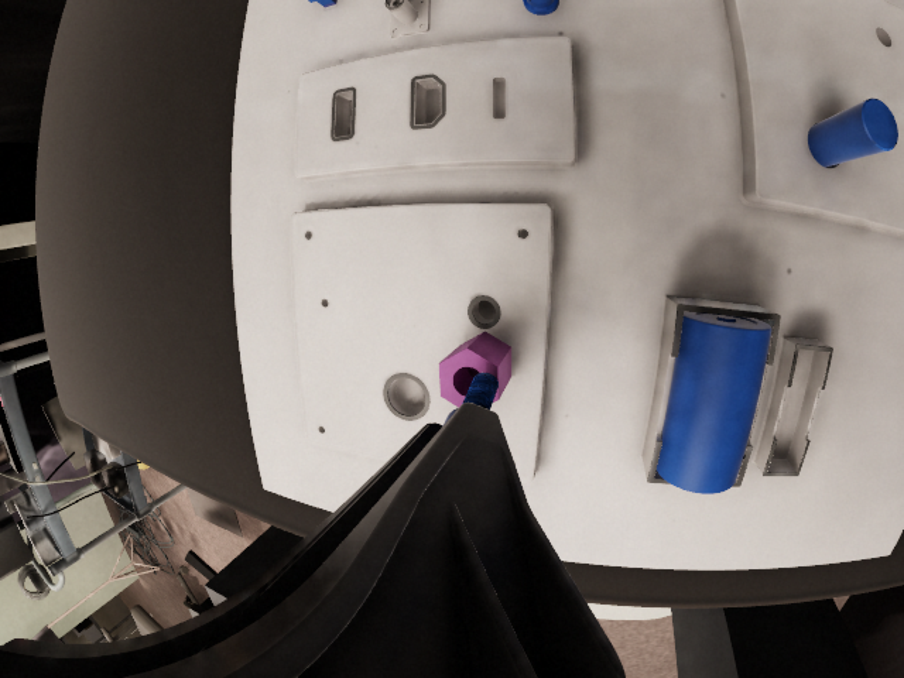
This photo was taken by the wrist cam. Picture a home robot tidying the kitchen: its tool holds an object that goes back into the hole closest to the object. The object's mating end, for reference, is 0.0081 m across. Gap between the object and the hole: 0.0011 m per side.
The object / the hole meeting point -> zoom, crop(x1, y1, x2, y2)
crop(400, 330, 550, 480)
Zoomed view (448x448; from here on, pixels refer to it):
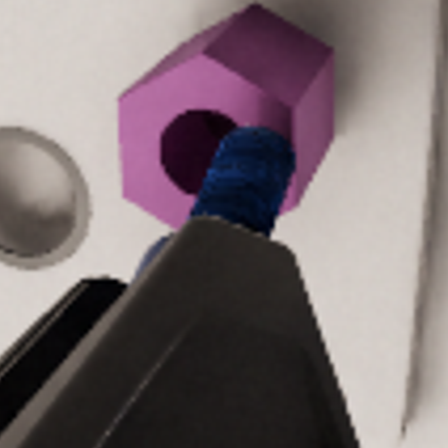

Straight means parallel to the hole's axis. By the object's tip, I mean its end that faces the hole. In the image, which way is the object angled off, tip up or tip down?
Tip up

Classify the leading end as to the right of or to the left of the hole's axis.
Right
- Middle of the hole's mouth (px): (204, 154)
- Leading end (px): (258, 155)
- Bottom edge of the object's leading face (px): (259, 186)
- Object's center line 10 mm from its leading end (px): (235, 213)
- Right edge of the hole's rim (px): (251, 159)
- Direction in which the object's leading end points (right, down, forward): [0.29, -0.49, 0.82]
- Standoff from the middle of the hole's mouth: 2.7 mm
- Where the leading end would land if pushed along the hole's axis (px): (264, 147)
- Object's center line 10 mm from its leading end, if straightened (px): (235, 188)
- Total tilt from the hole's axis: 16°
